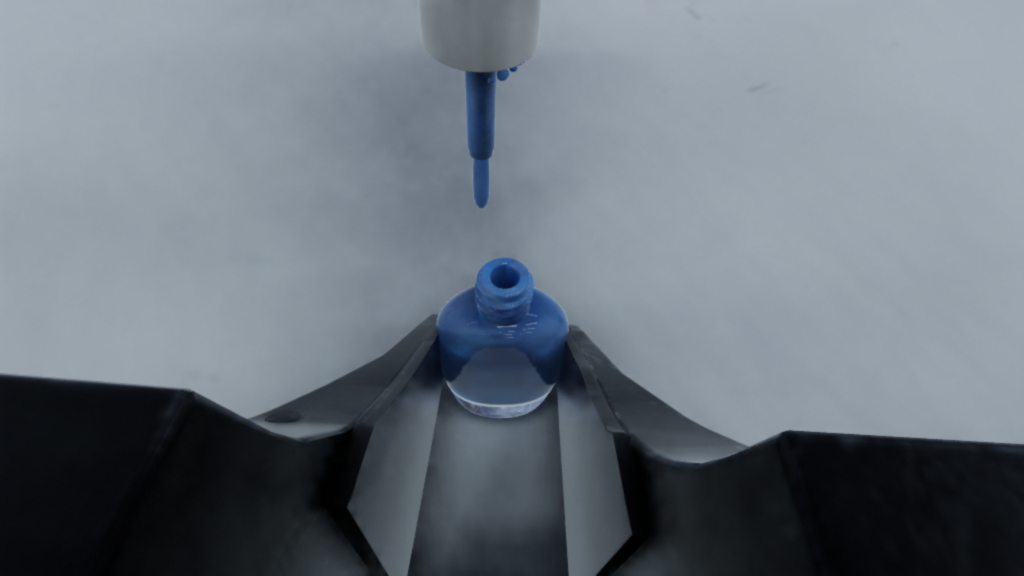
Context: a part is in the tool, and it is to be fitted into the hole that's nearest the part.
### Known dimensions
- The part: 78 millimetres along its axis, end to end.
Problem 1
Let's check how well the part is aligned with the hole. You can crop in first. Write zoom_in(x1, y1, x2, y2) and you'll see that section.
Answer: zoom_in(280, 50, 550, 320)
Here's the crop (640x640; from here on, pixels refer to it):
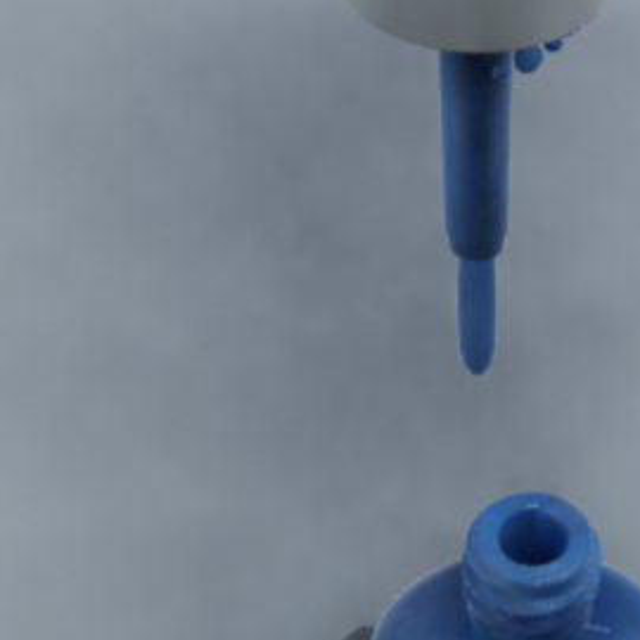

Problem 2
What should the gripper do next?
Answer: Move the part 5.1 mm right and 4.8 mm to the near side. Then slide it straight in.
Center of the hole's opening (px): [532, 536]
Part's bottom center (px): [477, 369]
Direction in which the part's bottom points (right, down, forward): [-0.04, 0.57, 0.82]
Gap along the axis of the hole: 16.1 mm
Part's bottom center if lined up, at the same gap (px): [539, 414]
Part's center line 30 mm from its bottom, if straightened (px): [477, 30]
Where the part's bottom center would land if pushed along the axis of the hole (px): [477, 493]
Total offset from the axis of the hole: 7.0 mm
